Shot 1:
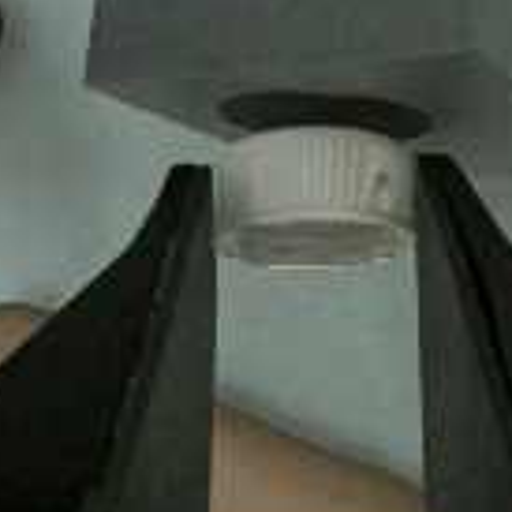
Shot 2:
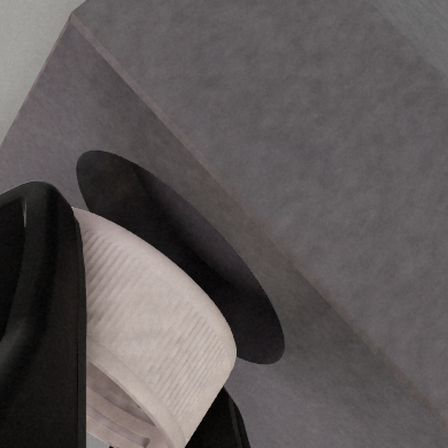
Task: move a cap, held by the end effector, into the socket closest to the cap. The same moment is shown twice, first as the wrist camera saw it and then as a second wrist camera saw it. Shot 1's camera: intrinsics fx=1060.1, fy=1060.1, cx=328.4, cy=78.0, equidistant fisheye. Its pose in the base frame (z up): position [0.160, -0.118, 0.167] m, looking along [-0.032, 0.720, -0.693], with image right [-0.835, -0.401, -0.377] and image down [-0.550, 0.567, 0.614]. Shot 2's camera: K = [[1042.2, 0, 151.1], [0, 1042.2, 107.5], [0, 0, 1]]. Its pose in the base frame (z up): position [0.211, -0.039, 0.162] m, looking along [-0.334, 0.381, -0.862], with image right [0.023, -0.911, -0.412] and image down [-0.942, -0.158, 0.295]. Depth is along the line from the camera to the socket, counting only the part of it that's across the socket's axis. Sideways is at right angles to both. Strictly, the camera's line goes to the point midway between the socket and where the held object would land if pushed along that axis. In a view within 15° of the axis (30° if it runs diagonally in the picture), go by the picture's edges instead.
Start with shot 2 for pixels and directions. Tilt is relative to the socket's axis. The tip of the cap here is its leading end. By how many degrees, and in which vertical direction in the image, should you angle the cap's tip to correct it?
9° down

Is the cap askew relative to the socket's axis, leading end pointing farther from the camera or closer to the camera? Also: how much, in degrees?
Farther, 3°

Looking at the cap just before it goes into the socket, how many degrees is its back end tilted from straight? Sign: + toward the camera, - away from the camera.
+3°

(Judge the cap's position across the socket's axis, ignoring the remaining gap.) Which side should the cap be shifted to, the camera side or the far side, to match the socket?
The far side, 1 mm.

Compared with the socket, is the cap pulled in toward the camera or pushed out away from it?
Pulled in

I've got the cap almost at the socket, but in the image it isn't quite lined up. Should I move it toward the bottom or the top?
bottom

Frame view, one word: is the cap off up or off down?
up
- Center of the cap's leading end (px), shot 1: [312, 156]
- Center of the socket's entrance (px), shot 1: [326, 119]
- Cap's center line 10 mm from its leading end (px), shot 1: [314, 219]
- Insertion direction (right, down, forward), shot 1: [0.07, -0.96, 0.27]
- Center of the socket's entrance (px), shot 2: [174, 259]
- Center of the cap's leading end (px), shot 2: [135, 284]
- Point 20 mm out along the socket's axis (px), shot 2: [54, 378]
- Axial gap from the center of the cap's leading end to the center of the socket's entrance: 6 mm
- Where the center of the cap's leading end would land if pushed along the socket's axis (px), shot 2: [170, 250]
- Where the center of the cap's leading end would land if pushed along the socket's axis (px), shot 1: [315, 118]

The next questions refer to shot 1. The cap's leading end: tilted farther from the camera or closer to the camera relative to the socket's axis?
Farther
